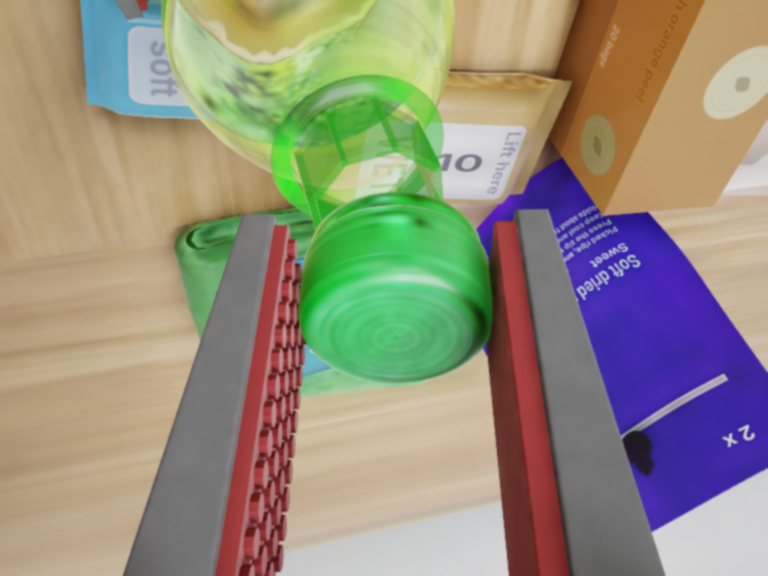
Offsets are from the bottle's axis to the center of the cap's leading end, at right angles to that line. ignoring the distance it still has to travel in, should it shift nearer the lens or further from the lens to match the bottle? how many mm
nearer the lens, 3 mm

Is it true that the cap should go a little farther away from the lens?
No

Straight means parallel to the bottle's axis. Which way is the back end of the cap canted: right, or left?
It's canted left.
